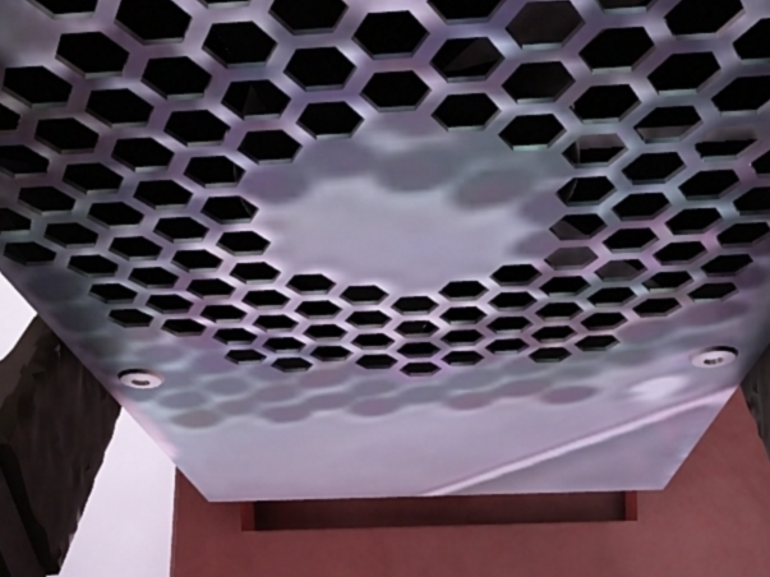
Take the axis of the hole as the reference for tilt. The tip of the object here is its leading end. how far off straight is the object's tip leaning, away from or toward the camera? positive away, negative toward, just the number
-5°
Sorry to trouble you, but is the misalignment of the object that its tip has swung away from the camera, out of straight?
No
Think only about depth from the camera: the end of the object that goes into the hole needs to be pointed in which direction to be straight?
Away from the camera
